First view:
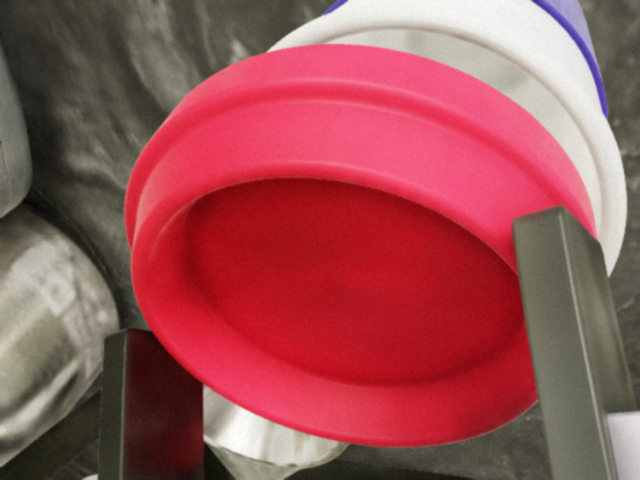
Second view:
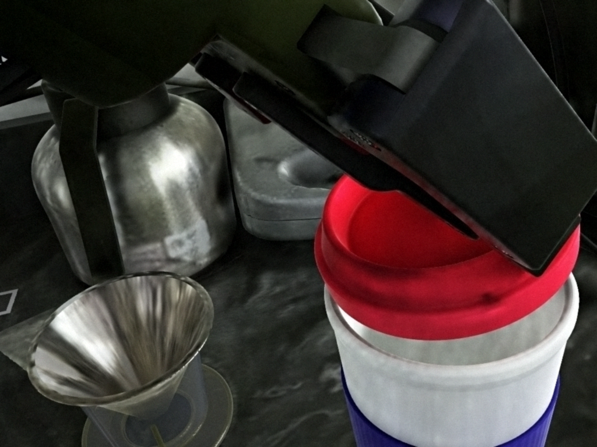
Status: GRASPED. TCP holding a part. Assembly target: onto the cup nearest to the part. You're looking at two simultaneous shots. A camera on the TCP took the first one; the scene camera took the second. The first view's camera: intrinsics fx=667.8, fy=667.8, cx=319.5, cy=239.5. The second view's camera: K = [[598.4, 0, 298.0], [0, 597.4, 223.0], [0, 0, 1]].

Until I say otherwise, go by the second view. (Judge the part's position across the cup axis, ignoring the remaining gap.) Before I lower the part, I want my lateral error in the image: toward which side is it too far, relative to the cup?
The left.
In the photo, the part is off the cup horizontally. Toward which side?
The left side
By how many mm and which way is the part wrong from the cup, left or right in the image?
0.9 mm left
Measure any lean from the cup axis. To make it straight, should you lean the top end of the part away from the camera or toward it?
away
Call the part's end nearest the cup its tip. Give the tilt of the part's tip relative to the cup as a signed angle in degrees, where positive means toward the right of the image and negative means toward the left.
+9°
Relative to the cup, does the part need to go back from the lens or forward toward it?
Forward toward the lens, 6.0 mm.
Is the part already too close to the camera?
No
